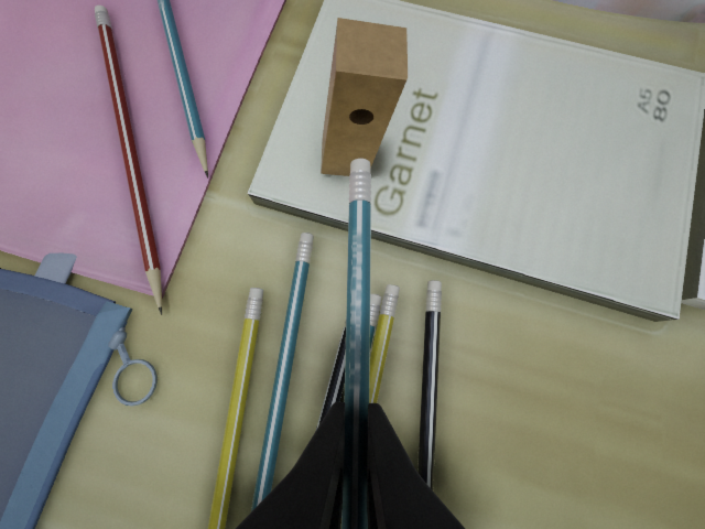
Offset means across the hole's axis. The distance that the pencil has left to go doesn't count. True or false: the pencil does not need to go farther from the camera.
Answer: False
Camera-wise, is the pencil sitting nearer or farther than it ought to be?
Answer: nearer
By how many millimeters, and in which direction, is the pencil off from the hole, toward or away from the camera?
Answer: 6.6 mm toward the camera
